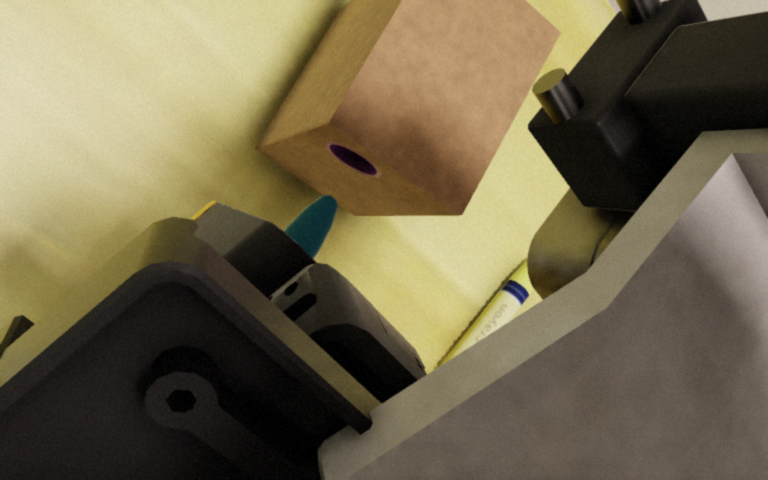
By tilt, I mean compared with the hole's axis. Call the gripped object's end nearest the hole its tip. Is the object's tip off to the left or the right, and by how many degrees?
The right, 5°

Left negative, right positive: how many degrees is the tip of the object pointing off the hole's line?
5°

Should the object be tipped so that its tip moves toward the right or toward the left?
Its tip should move toward the left.

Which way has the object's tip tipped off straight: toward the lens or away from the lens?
Away from the lens, by 12°.

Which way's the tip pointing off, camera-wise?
Away from the camera.

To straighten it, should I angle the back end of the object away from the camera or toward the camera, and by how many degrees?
Away from the camera, 12 degrees
